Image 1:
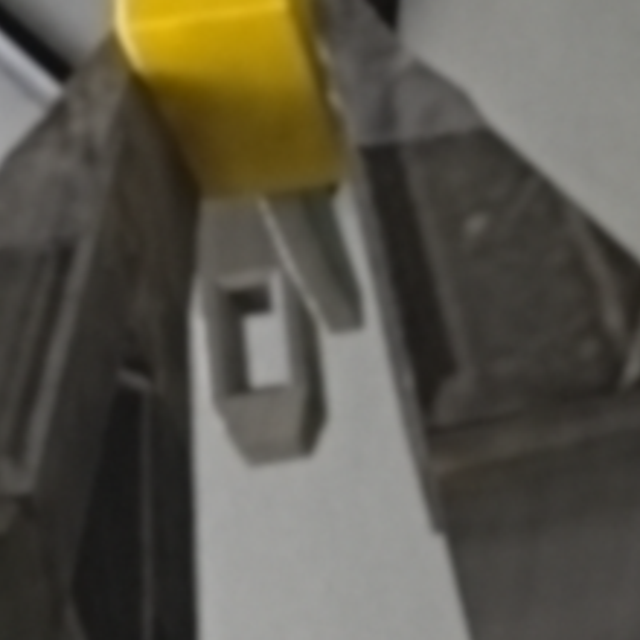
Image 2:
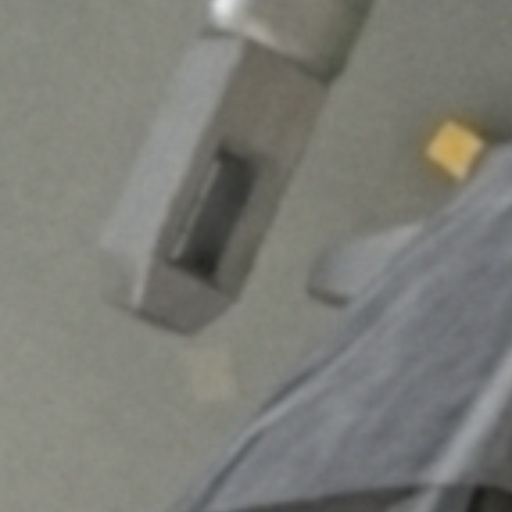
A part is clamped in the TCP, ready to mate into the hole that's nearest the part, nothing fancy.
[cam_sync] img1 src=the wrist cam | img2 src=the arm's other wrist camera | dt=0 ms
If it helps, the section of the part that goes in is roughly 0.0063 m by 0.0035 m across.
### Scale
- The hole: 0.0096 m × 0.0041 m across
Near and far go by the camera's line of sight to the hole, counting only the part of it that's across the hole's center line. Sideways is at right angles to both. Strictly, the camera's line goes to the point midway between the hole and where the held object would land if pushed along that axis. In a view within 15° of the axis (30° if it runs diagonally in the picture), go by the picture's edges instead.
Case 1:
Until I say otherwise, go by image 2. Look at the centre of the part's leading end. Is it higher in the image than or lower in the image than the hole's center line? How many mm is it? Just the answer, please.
Lower, 4 mm

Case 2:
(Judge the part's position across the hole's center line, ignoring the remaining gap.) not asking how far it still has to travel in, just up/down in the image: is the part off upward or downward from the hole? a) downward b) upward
a

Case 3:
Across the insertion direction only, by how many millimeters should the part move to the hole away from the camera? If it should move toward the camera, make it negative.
-8 mm

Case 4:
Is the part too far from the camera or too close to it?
Too far from the camera, by 8 mm.

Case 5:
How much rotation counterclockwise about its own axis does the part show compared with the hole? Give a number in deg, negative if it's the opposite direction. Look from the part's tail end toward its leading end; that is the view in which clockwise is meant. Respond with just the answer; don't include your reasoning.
-2

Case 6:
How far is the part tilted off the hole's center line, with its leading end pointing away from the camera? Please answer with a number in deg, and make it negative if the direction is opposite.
-3

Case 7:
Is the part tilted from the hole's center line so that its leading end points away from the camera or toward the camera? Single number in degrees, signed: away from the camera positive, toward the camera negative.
-3

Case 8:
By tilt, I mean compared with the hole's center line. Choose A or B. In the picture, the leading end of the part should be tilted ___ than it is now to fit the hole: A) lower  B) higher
B
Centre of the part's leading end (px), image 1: (345, 315)
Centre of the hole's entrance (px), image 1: (251, 332)
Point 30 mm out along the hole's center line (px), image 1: (161, 191)
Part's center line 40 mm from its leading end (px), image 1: (230, 39)
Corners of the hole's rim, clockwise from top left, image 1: (220, 283), (272, 274), (283, 381), (231, 390)
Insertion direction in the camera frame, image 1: [0.10, 0.36, 0.93]
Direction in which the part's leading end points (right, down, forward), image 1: [0.12, 0.49, 0.86]
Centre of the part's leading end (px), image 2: (323, 277)
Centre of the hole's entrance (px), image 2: (223, 212)
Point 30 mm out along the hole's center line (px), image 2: (446, 244)
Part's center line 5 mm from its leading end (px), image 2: (361, 275)
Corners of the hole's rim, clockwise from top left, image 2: (226, 141), (271, 166), (220, 283), (174, 258)
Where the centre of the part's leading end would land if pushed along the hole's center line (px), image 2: (301, 273)
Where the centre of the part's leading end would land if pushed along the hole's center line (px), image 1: (353, 329)

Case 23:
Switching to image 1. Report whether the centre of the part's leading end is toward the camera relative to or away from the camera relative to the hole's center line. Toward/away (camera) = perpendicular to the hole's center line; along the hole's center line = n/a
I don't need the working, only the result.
Toward
